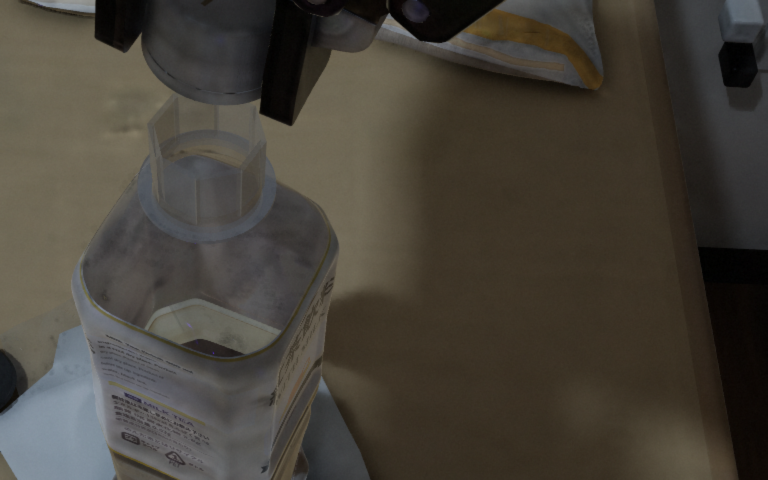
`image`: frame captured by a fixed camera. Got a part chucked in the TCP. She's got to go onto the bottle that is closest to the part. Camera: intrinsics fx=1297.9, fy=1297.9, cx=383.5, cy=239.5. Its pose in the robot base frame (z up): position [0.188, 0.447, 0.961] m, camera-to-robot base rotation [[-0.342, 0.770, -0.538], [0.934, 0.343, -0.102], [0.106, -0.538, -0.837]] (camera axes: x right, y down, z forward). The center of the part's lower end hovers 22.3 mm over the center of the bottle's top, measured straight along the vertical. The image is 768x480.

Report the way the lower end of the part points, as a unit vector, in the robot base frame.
[0.04, -0.09, -0.99]
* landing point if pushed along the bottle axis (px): (217,111)
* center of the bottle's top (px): (207,132)
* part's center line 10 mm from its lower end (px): (222,14)

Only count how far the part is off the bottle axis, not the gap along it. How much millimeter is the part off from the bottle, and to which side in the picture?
2.4 mm to the right

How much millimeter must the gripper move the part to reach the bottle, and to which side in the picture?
2.4 mm to the left

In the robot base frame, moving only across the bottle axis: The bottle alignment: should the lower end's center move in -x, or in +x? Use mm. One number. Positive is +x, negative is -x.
6.5
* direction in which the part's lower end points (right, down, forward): [-0.21, 0.53, 0.82]

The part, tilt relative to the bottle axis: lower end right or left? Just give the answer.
left

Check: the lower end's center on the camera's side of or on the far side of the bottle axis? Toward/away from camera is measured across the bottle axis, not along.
far side

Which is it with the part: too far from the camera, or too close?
Too far from the camera, 6.1 mm.
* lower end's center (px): (217,46)
